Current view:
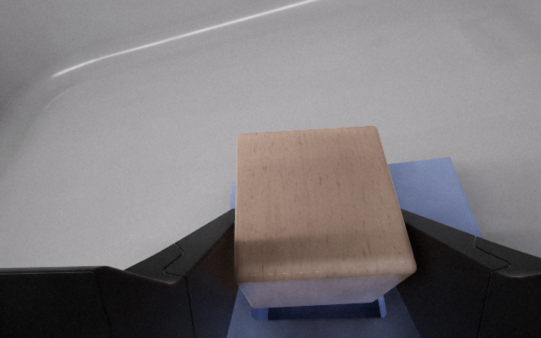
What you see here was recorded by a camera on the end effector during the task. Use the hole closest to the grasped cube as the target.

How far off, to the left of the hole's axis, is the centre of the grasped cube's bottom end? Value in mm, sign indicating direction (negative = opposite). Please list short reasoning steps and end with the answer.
Leading end at [306, 244], hole at [312, 251]
Gap along the axis ≈ 6.9 mm
Pushed straight in, it lands at [308, 250]
Its miss has a component of 3.1 px to the left
Scale that way ≈ 2.4 px/mm
Offset = 3.1 / 2.4 = 1.3 mm
So: +1.3
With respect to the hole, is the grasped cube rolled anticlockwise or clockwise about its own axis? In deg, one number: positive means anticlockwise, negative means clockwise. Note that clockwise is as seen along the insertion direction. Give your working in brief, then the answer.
Across its leading end, its midline runs from [250, 247] to [362, 241]
Matched to the hole, that would run from [250, 244] to [362, 243]
So it's rolled about 3° anticlockwise
So: +3
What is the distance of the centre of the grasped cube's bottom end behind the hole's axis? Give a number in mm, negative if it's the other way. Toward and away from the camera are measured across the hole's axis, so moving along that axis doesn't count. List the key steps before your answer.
Leading end at [306, 244], hole at [312, 251]
Gap along the axis ≈ 6.9 mm
Pushed straight in, it lands at [308, 250]
Its miss has a component of 2.5 px away from the viewer
Scale that way ≈ 2.31 px/mm
Offset = 2.5 / 2.31 = 1.1 mm
So: +1.1
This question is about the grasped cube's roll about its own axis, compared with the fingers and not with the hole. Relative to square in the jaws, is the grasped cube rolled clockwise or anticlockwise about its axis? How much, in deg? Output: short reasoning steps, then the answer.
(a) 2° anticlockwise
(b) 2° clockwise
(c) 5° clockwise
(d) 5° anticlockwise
Across its leading end, its midline runs from [250, 247] to [362, 241]
Square in the fingers, that would run from [250, 245] to [362, 242]
So it's rolled about 2° anticlockwise
So: a
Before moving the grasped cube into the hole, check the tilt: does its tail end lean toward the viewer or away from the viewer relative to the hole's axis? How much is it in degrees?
toward, 7°
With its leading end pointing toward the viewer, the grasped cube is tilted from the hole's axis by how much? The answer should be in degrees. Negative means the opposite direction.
-7
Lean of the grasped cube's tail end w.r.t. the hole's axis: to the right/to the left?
right
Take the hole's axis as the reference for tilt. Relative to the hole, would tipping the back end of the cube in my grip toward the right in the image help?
No
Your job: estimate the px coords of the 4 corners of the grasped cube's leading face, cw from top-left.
[250, 195], [351, 190], [374, 302], [250, 309]
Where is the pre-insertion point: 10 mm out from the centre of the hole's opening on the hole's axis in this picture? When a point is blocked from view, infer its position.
[309, 242]
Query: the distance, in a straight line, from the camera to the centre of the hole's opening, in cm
13.5 cm
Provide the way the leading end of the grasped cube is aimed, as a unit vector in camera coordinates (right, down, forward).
[0.04, 0.53, 0.85]
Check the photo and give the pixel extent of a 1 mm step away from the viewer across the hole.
2.3
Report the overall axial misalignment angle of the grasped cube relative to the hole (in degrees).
12°
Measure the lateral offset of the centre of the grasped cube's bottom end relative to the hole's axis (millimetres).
1.7 mm
